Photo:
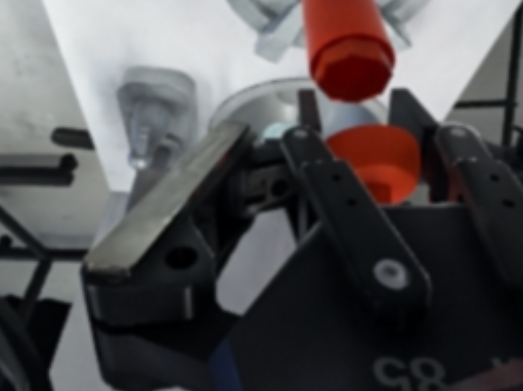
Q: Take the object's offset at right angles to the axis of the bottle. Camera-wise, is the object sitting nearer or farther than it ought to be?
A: farther
